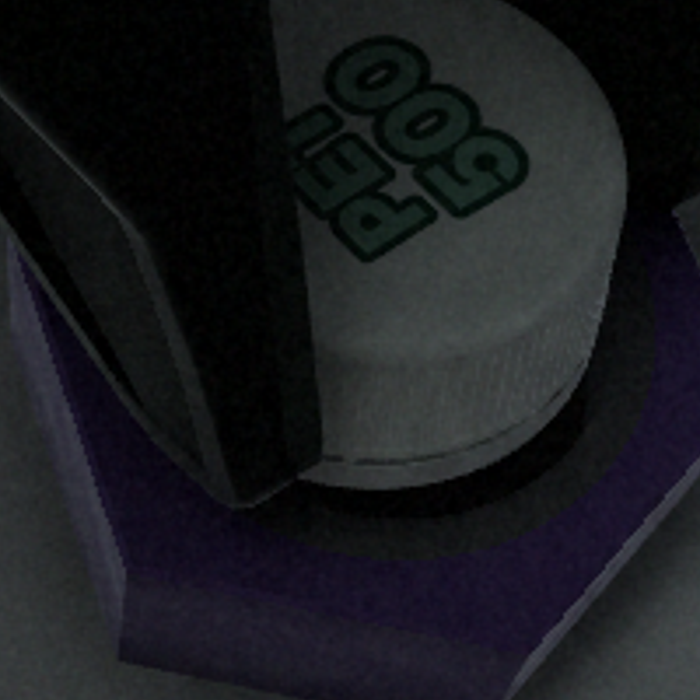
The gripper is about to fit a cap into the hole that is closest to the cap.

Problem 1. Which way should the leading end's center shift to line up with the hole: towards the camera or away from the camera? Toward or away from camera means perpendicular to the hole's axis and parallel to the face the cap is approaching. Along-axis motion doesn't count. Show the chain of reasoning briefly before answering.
Leading end at (367, 288), hole at (388, 303)
Gap along the axis ≈ 3.7 mm
Pushed straight in, it lands at (360, 315)
Its miss has a component of 19.0 px towards the camera
Scale that way ≈ 13.15 px/mm
Offset = 19.0 / 13.15 = 1.4 mm
=> Away

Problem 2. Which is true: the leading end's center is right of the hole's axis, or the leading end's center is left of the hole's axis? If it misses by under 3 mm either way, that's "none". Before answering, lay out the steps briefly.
Leading end at (367, 288), hole at (388, 303)
Gap along the axis ≈ 3.7 mm
Pushed straight in, it lands at (360, 315)
Its miss has a component of 24.1 px left
Scale that way ≈ 15.02 px/mm
Offset = 24.1 / 15.02 = 1.6 mm
=> none

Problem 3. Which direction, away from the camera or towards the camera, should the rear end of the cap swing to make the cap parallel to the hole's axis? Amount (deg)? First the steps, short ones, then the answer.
If it were straight, the cap would be seen about 29° from end-on
It's seen about 35° from end-on
Its rear end leans 35 - 29 = 6° away from the camera, so its leading end points towards the camera
=> 6° towards

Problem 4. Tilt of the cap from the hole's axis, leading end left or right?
Right

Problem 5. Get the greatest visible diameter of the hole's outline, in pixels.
467

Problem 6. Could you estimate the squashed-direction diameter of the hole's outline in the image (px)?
406

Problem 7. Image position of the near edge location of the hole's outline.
(329, 509)

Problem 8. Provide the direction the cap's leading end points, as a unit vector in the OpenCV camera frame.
[-0.09, 0.51, 0.86]

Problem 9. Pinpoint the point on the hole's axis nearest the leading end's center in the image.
(396, 277)

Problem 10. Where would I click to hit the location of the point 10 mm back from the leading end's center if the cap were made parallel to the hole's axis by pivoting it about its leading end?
(389, 210)
